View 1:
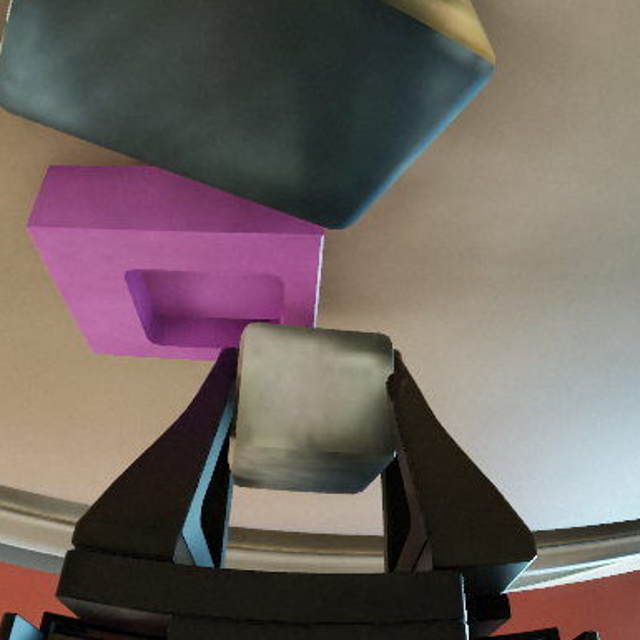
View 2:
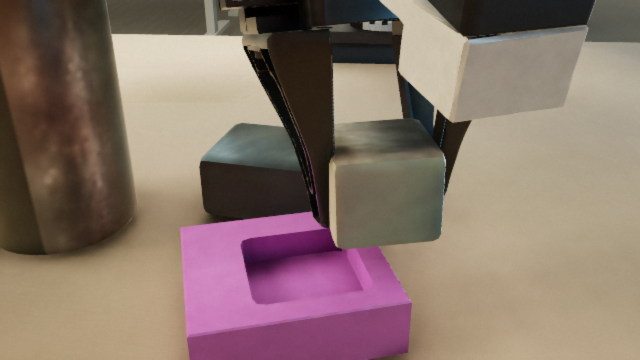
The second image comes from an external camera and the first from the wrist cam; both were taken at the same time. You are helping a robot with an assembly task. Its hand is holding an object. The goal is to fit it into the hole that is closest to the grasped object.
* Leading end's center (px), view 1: (309, 357)
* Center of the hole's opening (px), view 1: (208, 314)
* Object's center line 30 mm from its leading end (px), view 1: (306, 457)
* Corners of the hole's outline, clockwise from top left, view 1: (120, 268), (283, 273), (283, 350), (149, 345)
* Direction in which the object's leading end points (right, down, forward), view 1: [0.06, -0.72, 0.69]
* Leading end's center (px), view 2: (378, 221)
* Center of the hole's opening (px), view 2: (303, 262)
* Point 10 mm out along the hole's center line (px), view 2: (303, 240)
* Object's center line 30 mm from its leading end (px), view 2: (379, 150)
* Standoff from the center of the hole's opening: 13.9 mm
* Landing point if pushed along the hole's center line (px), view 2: (377, 251)
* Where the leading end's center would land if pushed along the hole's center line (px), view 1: (309, 316)
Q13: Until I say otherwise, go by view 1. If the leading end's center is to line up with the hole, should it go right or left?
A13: Left
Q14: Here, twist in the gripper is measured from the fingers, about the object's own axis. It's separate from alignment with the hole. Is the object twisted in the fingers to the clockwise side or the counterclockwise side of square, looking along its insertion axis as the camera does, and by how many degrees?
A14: the clockwise side, 8 degrees
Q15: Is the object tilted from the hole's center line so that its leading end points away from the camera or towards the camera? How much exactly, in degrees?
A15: Away, 1 degree
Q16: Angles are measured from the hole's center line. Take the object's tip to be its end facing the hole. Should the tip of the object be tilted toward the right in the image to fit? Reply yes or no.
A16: no
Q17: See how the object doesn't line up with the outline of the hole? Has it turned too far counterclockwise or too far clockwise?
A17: clockwise
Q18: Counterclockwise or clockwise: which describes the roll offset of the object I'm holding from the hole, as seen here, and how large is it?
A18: Clockwise, 6°.
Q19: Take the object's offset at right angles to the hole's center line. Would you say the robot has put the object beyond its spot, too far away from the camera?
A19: No
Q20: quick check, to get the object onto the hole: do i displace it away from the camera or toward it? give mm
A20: away from the camera, 2.1 mm
